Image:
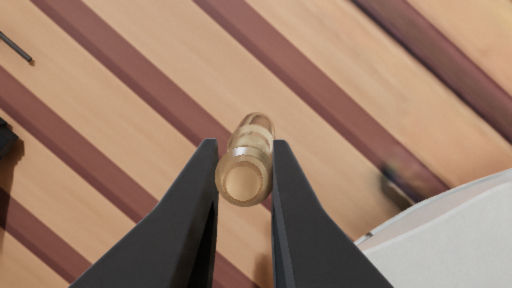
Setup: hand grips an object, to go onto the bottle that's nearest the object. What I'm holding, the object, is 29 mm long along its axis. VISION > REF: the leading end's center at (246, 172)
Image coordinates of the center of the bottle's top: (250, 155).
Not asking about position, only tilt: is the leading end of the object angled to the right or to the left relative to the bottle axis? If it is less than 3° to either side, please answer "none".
none

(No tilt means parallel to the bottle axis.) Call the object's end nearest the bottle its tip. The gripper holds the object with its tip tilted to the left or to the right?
The tip is tilted to the left.

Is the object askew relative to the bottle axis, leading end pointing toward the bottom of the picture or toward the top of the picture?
down

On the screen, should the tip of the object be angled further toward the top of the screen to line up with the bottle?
Yes
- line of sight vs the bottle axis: 9°

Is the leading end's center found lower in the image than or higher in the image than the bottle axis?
lower

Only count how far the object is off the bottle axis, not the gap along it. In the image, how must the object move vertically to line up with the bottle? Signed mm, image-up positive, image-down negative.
+4.0 mm
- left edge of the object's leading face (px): (218, 172)
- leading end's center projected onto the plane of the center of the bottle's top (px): (246, 170)

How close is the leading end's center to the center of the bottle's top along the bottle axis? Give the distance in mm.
Hard to tell when looking along the axis: roughly 0 to 11 mm. A look from the side would settle it.
